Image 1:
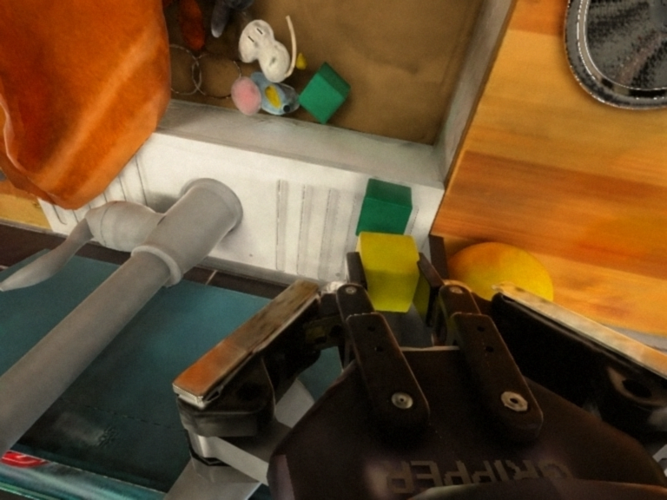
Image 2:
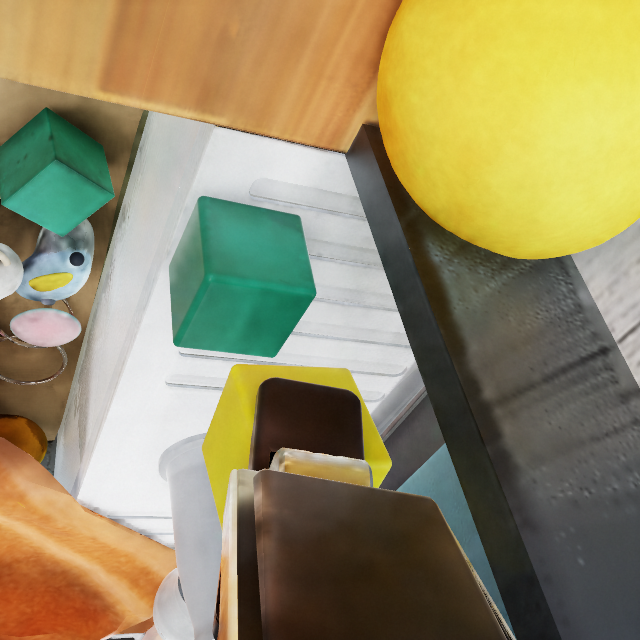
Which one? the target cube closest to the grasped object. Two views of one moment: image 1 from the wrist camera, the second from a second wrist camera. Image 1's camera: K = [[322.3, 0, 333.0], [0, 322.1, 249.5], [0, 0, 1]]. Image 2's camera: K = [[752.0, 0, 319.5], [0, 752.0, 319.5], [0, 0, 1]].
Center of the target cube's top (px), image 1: [382, 223]
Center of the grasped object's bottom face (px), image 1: [380, 253]
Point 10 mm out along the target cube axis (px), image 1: [381, 232]
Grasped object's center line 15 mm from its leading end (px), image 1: [384, 272]
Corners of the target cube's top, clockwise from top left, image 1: [364, 197], [413, 208], [399, 247], [354, 236]
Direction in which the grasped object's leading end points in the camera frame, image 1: [0.00, -0.66, 0.75]
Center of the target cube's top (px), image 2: [245, 322]
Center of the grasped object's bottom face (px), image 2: [274, 406]
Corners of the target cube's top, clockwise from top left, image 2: [208, 277], [319, 294], [275, 360], [173, 350]
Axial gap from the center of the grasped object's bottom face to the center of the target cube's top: 25.5 mm
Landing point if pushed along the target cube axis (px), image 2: [259, 321]
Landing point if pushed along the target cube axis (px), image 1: [383, 228]
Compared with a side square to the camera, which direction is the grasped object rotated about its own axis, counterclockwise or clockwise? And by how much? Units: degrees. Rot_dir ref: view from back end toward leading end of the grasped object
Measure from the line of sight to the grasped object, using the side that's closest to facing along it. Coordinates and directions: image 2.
30° clockwise
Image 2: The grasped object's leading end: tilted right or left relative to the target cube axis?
Left
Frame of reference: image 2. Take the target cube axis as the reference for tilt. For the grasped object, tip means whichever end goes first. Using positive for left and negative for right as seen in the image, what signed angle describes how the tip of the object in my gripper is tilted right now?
7°
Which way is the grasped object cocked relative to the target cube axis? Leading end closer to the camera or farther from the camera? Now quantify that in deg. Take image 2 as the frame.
9° farther
